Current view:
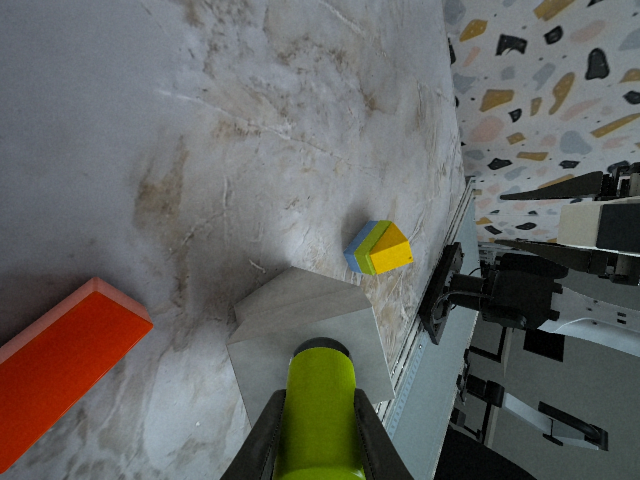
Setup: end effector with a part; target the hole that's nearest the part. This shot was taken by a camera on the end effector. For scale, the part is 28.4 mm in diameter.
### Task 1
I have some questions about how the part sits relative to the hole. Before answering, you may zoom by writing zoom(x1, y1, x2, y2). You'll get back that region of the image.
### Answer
zoom(140, 200, 420, 480)
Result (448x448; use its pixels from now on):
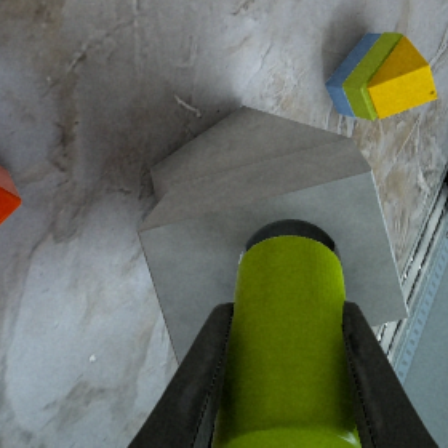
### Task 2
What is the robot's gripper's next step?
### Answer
Tilt the part's rear end 20° toward the camera, pivoting on its leading end. Move the part 7 mm away from the camera. Then push it straight in.
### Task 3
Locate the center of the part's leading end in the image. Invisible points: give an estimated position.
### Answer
[289, 270]
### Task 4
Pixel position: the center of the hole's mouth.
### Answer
[290, 269]
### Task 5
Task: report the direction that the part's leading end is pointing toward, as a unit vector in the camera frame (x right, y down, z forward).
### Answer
[0.01, -0.41, 0.91]
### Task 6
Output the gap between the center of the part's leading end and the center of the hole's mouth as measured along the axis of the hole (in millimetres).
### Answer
11 mm
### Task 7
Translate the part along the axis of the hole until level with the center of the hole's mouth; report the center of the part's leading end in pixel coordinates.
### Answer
[289, 247]
